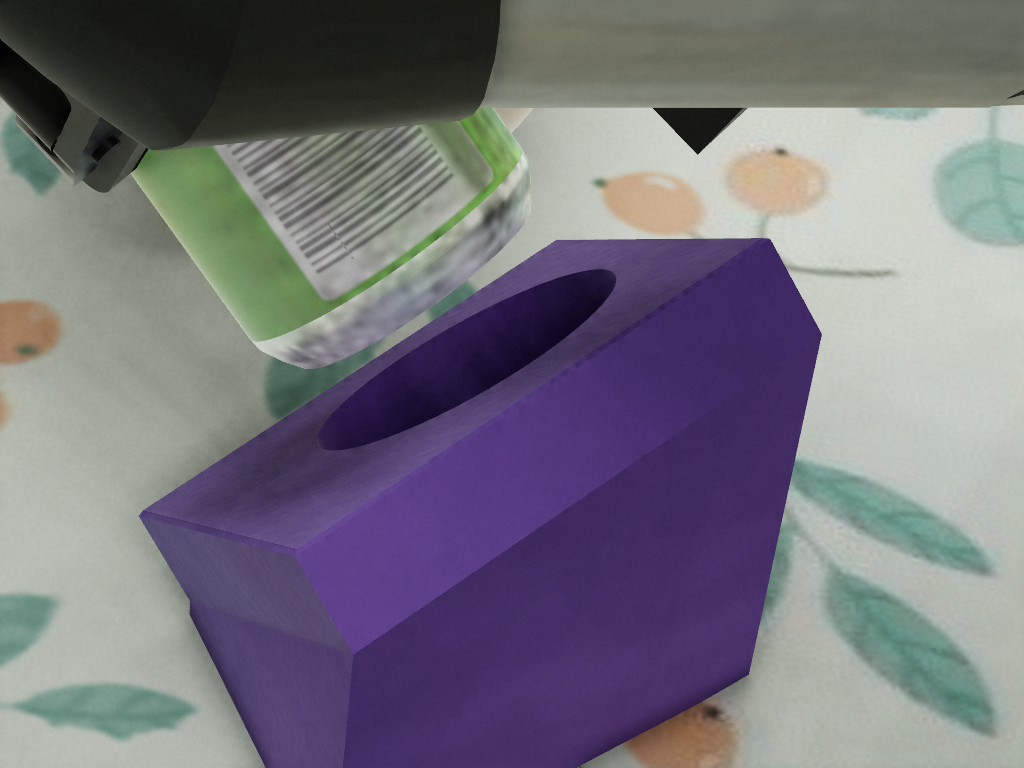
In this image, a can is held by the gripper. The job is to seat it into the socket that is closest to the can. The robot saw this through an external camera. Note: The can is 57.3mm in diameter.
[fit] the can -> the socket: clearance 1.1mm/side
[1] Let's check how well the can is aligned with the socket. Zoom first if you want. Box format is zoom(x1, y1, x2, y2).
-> zoom(210, 20, 700, 510)
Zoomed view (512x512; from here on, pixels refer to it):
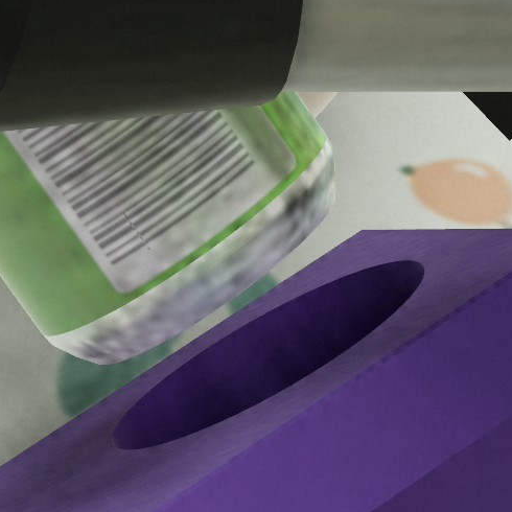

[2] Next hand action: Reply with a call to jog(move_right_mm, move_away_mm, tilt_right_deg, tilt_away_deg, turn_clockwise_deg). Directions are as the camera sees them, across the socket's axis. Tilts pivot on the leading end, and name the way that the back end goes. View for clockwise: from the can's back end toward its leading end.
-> jog(1.3, -2.5, 5, 0, 0)

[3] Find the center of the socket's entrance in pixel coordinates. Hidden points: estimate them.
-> [267, 353]

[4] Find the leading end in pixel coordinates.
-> [215, 278]

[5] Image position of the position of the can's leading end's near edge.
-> [229, 303]

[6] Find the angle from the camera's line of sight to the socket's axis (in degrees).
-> 78

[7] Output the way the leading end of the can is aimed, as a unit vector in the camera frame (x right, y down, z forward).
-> [0.56, 0.80, 0.22]

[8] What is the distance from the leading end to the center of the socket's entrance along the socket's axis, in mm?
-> 14.9

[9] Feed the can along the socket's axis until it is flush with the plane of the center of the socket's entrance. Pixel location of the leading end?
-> [258, 354]

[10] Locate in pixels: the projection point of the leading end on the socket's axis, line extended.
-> [223, 277]

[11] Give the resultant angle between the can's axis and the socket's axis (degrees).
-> 5
